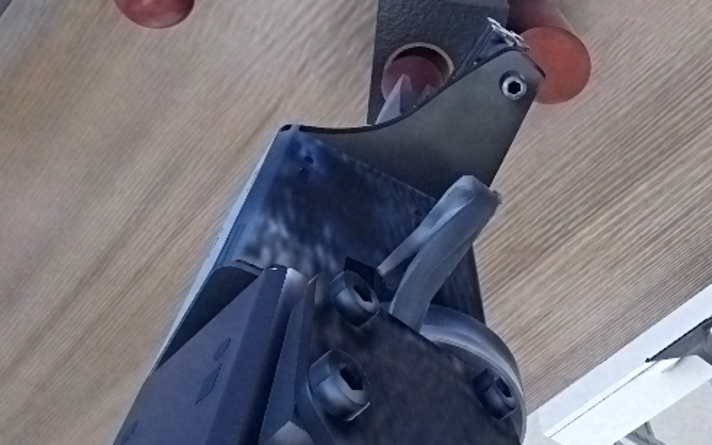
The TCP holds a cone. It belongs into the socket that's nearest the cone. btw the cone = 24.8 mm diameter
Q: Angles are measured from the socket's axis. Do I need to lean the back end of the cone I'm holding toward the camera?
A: No.
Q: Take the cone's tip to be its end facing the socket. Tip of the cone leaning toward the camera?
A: No
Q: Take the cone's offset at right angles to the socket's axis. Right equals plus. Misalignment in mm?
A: -3.0 mm
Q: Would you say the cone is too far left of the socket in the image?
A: Yes
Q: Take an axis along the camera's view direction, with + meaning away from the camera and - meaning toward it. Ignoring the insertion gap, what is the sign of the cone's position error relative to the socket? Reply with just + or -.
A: +
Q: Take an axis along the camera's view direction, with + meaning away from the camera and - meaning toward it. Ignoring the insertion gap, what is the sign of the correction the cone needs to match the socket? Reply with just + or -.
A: -
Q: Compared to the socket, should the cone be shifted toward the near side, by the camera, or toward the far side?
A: Toward the near side, 2.0 mm.
